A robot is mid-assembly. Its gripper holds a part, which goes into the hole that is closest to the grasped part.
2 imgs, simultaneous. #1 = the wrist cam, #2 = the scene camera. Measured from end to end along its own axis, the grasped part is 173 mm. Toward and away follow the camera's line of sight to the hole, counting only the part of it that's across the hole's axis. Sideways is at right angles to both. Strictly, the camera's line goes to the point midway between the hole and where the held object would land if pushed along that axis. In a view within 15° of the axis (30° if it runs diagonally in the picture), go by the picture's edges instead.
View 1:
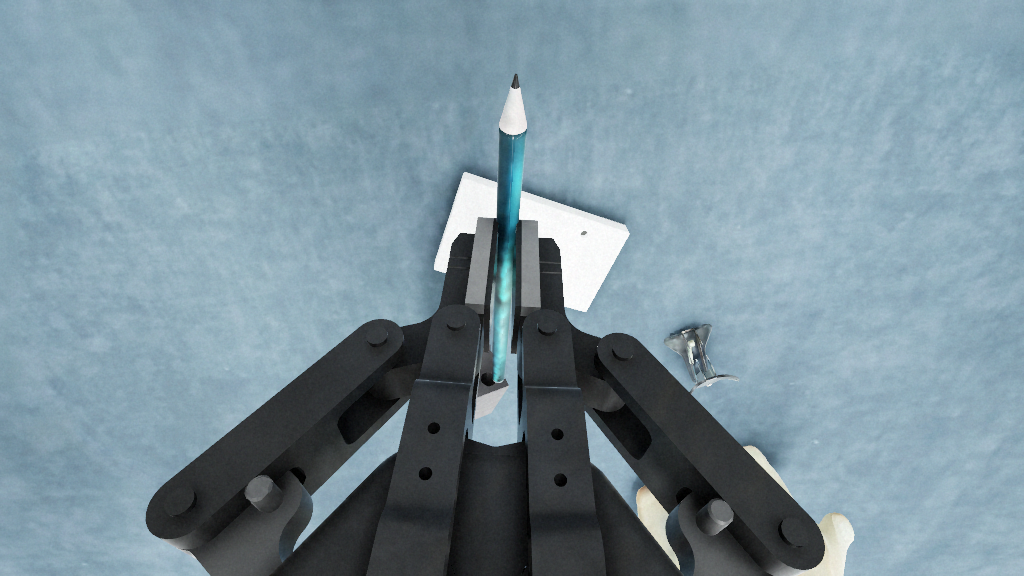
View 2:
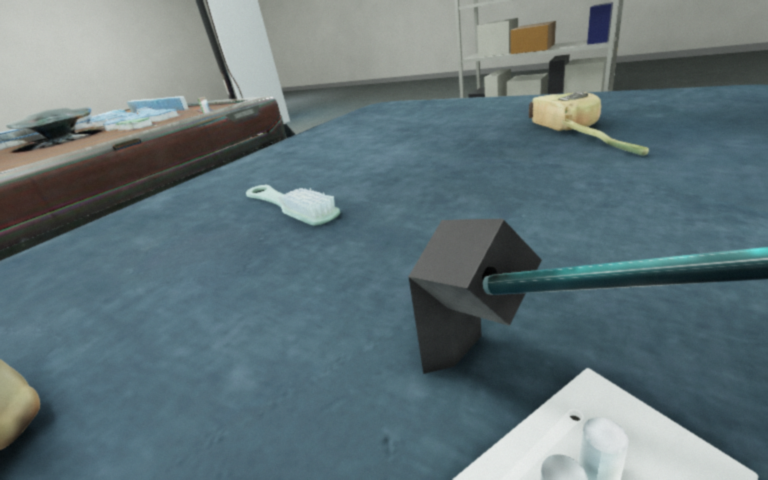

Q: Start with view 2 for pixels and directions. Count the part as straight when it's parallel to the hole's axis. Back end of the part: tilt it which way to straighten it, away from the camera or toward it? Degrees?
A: Toward the camera, 9°
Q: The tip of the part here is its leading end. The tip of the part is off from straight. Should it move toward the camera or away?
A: away
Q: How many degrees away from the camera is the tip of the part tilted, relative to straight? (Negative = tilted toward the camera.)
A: -9°
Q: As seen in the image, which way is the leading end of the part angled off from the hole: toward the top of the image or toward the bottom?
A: bottom
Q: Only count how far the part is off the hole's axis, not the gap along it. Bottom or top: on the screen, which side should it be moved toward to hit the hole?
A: top
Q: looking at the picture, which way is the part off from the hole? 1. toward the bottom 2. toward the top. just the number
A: 1
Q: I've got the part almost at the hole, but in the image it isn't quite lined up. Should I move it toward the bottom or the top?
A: top
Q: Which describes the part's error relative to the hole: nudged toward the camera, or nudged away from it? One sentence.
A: It's nudged toward the camera.
